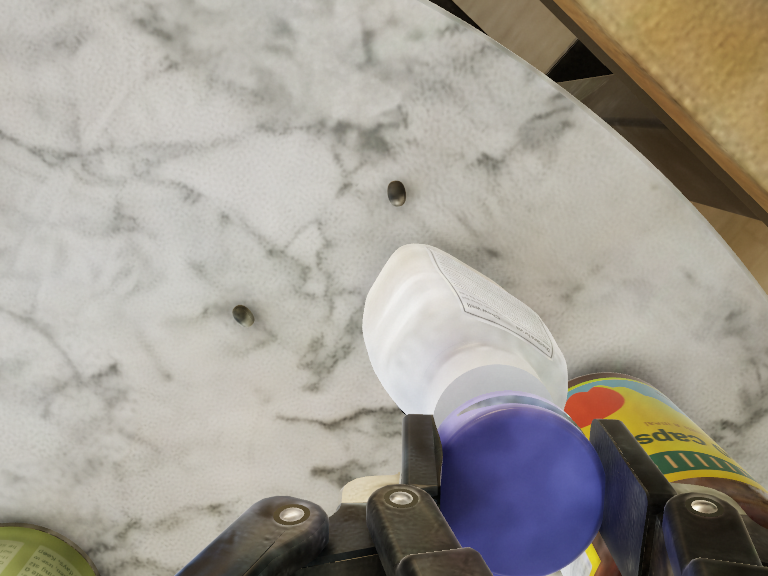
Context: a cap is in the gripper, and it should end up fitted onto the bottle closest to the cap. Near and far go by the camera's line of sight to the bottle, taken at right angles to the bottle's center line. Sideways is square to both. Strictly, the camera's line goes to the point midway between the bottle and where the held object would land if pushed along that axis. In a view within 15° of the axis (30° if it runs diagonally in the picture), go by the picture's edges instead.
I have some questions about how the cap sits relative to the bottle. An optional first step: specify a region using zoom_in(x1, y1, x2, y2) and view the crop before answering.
zoom_in(340, 206, 710, 576)
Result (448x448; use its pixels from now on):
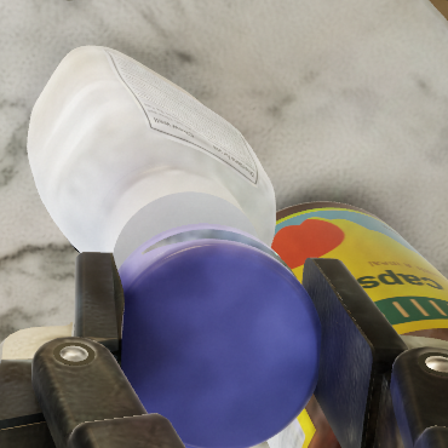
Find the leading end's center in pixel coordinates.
(203,322)
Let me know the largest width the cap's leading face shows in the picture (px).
201
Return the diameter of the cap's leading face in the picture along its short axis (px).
195
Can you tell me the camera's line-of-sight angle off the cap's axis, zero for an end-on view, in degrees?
23
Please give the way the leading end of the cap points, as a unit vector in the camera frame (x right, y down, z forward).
[0.01, -0.12, 0.99]
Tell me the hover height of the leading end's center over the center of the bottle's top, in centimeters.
3.11
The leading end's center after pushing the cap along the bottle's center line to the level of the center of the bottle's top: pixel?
(176,255)
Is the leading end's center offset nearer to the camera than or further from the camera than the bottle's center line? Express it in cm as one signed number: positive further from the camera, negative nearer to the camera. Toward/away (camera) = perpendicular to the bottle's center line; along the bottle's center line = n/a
-0.29
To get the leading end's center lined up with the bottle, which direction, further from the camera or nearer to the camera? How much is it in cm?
0.29 cm further
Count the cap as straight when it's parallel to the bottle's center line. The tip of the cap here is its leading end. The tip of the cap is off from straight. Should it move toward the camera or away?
toward
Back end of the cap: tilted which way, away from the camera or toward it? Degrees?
Toward the camera, 7°
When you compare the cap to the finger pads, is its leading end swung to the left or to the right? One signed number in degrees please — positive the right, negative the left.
0
